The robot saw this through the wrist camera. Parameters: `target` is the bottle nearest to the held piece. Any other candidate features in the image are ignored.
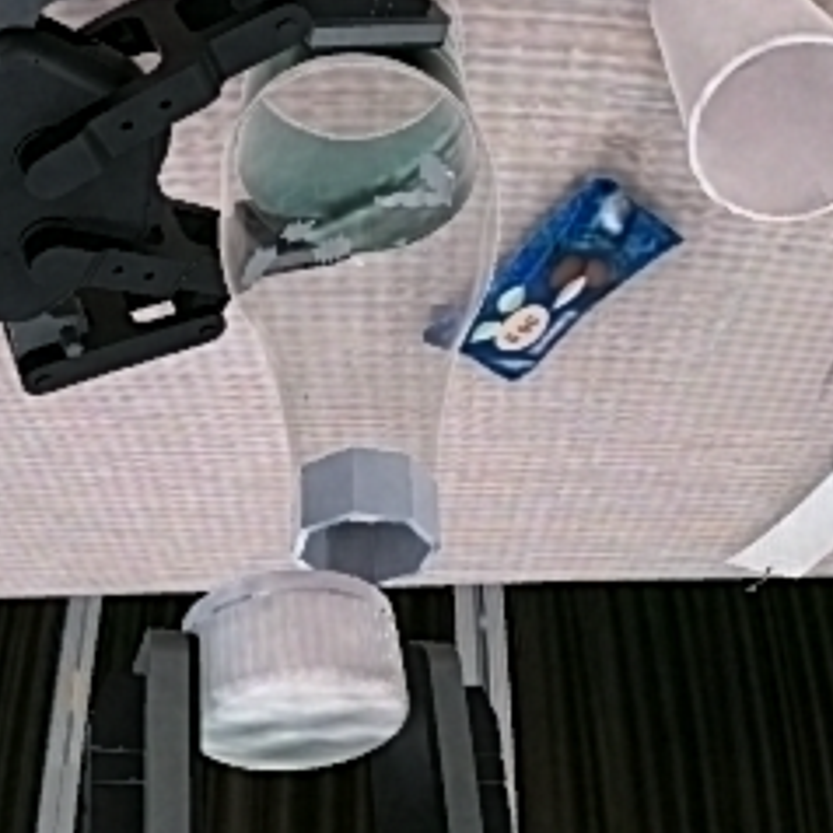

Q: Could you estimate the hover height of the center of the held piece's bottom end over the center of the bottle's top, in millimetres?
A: 21.8 mm
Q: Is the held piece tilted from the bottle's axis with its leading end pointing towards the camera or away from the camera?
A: away
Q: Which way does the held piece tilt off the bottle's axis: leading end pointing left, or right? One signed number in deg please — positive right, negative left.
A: -7
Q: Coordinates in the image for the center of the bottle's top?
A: (364, 552)
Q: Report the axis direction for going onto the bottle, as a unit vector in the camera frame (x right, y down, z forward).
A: [0.02, -0.88, 0.48]
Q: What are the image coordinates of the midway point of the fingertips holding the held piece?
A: (291, 700)
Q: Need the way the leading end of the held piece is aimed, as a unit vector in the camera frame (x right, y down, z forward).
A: [-0.10, -0.83, 0.54]
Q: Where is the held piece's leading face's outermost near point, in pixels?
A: (282, 568)
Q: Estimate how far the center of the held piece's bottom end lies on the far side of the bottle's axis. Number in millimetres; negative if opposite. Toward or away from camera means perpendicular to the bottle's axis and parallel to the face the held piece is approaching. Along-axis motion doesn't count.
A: -15.0
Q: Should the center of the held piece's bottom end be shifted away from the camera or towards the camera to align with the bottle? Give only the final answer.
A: away
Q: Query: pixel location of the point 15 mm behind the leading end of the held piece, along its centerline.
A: (297, 719)
